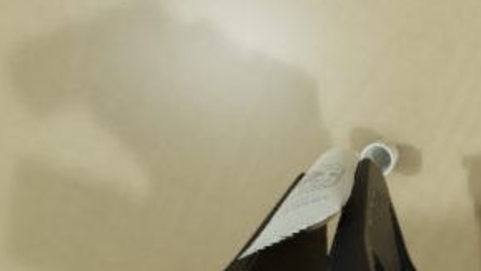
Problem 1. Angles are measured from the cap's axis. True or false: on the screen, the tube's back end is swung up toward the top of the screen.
False

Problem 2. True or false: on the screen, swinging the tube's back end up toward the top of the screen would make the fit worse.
False

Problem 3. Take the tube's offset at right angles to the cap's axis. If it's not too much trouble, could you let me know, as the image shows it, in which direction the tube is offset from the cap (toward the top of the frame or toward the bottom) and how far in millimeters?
Toward the top of the frame, 7.0 mm

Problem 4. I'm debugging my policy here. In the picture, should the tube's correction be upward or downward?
Downward

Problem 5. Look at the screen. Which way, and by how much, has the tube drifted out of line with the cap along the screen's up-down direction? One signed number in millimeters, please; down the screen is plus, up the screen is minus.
-7.0 mm
